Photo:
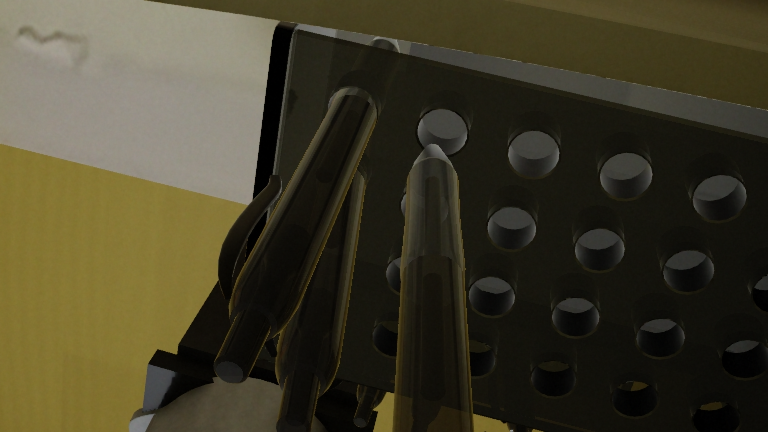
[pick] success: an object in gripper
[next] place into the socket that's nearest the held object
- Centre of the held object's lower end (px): [432, 149]
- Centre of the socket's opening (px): [442, 133]
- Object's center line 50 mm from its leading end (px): [432, 266]
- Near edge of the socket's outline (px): [448, 110]
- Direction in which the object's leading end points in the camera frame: [0.05, -0.46, 0.89]
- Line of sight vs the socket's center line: 22.4 deg
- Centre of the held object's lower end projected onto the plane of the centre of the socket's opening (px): [432, 148]
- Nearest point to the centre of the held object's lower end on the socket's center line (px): [441, 134]
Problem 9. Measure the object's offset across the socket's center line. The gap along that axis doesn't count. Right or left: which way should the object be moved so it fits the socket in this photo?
right
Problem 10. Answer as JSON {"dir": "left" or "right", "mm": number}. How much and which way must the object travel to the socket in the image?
{"dir": "right", "mm": 1.1}
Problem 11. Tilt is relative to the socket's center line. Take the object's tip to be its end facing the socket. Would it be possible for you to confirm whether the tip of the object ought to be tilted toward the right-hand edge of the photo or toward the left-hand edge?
It ought to be tilted toward the right-hand edge.
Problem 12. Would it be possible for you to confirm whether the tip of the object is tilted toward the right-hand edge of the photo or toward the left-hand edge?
It is tilted toward the left-hand edge.
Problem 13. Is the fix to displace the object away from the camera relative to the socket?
No
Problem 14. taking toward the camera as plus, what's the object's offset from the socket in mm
-4.1 mm
